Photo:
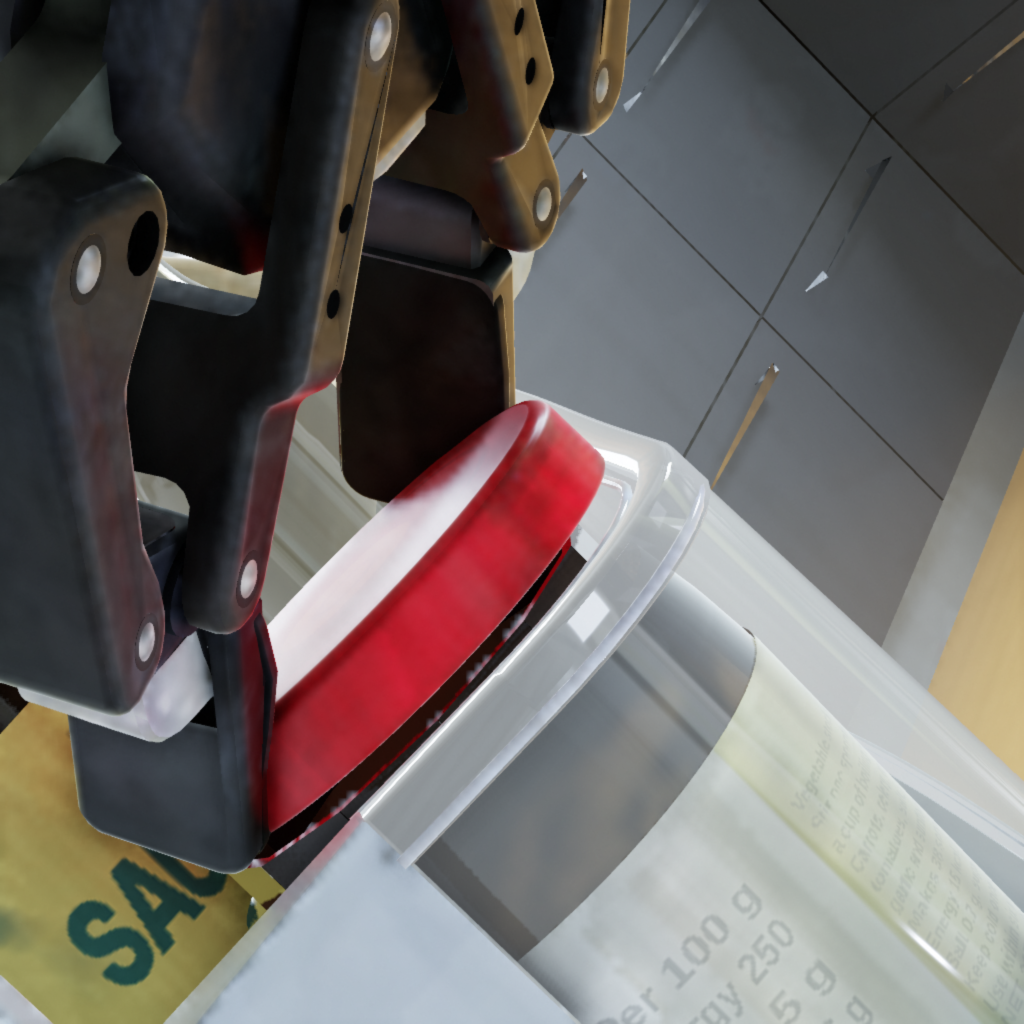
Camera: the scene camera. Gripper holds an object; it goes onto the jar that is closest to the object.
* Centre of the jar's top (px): (396, 689)
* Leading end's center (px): (411, 652)
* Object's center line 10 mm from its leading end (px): (351, 592)
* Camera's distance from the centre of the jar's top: 37.2 cm
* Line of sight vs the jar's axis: 80 deg
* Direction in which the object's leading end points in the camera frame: [0.70, 0.70, 0.15]
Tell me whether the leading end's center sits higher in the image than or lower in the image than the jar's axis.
Higher
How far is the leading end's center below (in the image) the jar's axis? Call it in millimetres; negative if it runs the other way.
-4.3
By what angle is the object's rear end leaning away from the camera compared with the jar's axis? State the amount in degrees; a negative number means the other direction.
1
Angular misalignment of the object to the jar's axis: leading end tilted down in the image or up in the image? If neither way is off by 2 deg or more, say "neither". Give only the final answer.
neither
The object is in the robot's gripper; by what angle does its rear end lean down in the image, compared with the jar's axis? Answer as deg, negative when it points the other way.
-1
